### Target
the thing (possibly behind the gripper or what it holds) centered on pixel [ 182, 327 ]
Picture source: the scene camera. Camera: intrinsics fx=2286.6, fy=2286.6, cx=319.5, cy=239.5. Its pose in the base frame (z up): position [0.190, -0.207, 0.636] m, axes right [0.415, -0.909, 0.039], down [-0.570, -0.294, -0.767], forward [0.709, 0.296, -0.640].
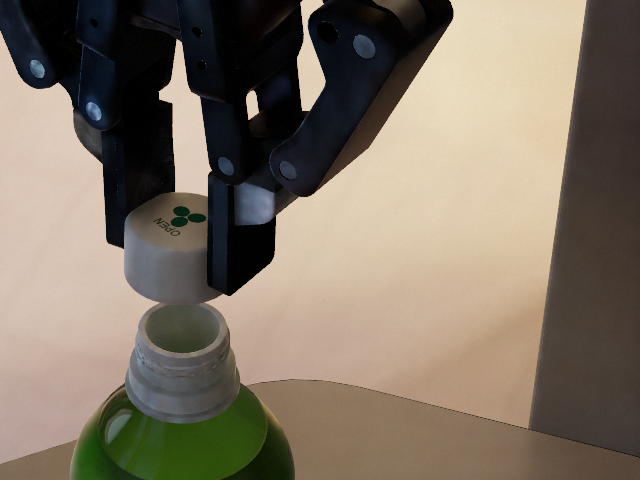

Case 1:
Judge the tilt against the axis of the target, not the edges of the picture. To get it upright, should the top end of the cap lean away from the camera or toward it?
toward
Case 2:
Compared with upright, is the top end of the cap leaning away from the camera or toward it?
away
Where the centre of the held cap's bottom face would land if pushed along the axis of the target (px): (180, 349)
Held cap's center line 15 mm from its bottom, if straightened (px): (180, 231)
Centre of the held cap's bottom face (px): (180, 274)
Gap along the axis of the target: 27.2 mm
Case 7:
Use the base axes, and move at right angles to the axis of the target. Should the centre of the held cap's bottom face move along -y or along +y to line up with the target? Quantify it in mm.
+y, 3.5 mm
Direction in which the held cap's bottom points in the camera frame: [-0.06, 0.82, 0.56]
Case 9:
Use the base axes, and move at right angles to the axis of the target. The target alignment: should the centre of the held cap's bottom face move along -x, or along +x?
+x
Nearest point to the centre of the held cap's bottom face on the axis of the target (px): (182, 252)
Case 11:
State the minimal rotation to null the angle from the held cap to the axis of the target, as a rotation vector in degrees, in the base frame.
[1, -5, 0]
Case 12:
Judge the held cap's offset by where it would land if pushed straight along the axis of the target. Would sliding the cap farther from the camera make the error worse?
No
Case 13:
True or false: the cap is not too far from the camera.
True
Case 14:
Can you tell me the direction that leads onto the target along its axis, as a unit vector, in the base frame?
[0.00, 0.00, -1.00]
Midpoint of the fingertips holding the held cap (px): (190, 252)
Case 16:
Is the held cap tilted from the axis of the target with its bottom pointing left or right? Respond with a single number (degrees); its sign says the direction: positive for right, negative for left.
-1
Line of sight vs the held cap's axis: 55°
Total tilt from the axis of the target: 6°
